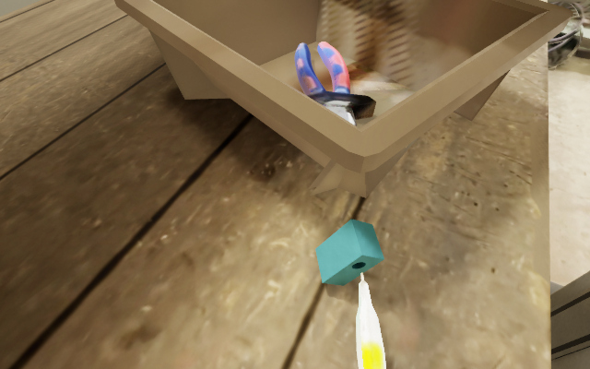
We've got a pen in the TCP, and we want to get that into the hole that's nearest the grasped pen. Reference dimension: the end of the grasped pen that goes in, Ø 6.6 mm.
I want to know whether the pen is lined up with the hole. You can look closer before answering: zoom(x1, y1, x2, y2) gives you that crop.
zoom(320, 230, 420, 330)
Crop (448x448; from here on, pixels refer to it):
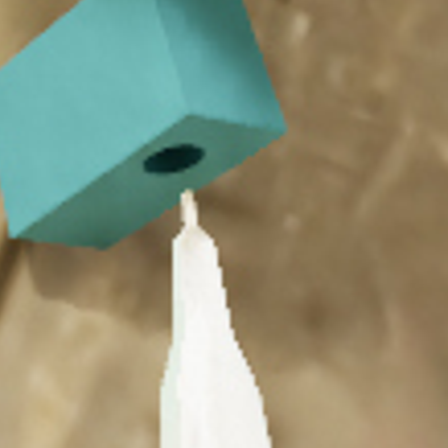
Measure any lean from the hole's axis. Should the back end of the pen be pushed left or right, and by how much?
Right, 9.2°
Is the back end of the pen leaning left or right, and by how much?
Left, 9.2°
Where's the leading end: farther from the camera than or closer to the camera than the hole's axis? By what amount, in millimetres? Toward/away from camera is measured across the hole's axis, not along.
2 mm closer
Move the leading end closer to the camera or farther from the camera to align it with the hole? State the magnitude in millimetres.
2 mm farther
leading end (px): (187, 193)
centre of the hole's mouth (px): (173, 160)
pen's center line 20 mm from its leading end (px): (202, 329)
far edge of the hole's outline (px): (177, 172)
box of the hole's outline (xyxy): [142, 145, 204, 174]
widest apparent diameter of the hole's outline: 63 px
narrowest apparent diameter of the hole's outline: 26 px
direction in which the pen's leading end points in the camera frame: [0.02, -0.78, 0.62]
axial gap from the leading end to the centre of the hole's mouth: 6 mm
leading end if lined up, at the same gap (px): (184, 199)
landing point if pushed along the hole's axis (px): (175, 153)
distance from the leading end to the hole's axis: 2 mm
